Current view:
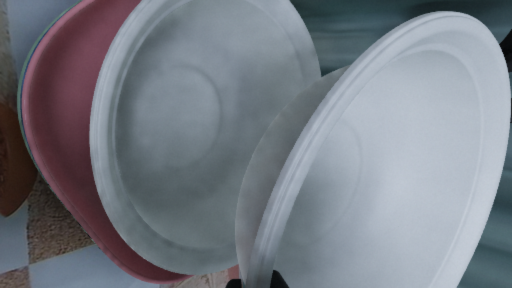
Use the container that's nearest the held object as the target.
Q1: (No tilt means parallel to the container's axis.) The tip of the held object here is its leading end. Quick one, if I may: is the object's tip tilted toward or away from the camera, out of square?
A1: Away
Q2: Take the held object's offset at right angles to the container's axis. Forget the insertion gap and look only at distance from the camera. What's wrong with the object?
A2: Too far from the camera.
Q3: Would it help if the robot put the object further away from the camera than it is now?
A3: No
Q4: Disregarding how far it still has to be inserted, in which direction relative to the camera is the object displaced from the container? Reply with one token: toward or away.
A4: away
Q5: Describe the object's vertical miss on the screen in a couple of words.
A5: Too far down
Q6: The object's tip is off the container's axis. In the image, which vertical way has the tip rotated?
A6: Up
